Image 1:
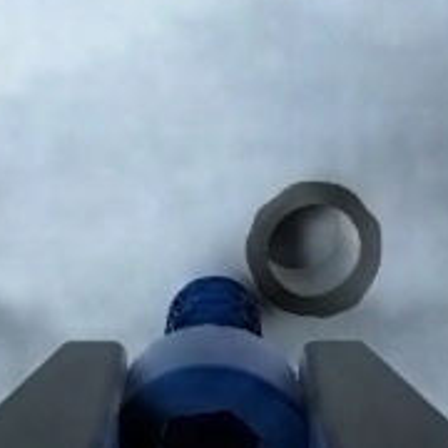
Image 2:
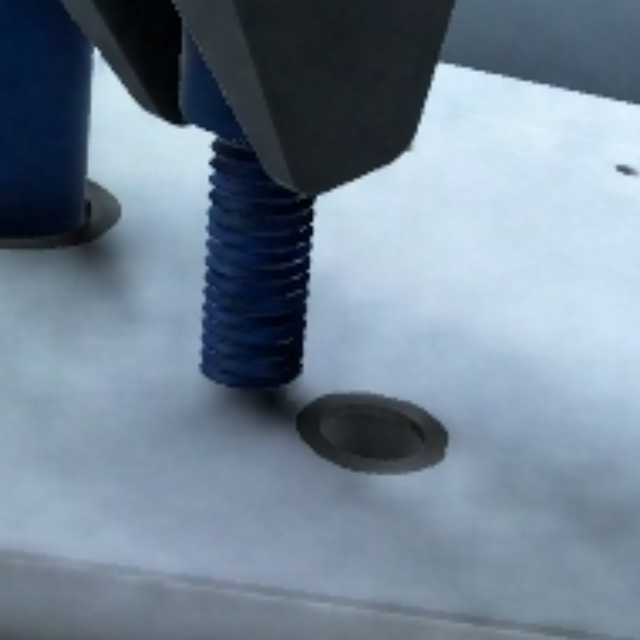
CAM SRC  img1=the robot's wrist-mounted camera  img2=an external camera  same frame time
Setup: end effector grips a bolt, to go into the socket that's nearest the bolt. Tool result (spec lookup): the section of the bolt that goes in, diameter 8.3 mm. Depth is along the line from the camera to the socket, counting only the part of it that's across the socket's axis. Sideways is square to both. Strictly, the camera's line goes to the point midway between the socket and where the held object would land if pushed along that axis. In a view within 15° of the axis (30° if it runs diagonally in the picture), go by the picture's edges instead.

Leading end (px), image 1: (214, 318)
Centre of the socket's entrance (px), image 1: (315, 251)
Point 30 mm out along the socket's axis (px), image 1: (400, 370)
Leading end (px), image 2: (251, 368)
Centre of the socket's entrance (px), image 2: (373, 431)
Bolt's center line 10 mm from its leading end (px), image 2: (259, 254)
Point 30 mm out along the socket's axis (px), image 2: (436, 76)
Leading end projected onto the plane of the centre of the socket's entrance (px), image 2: (248, 392)
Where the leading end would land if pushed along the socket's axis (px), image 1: (212, 310)
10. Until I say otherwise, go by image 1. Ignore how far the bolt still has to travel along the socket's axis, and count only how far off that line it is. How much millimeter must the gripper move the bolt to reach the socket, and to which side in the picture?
10.9 mm to the right
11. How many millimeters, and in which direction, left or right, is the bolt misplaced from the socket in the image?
10.9 mm, left
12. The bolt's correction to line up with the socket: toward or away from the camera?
Toward
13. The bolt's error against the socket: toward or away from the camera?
Away
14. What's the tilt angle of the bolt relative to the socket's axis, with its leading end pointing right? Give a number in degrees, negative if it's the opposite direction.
4
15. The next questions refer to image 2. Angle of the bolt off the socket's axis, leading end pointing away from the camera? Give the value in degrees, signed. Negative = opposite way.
-3
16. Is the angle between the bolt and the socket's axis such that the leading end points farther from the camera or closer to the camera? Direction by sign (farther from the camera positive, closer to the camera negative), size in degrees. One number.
-3
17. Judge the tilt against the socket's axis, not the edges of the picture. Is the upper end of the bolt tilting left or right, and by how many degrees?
Left, 3 degrees
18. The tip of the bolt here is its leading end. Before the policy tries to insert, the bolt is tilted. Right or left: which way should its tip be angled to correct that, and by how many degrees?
Left, 3 degrees
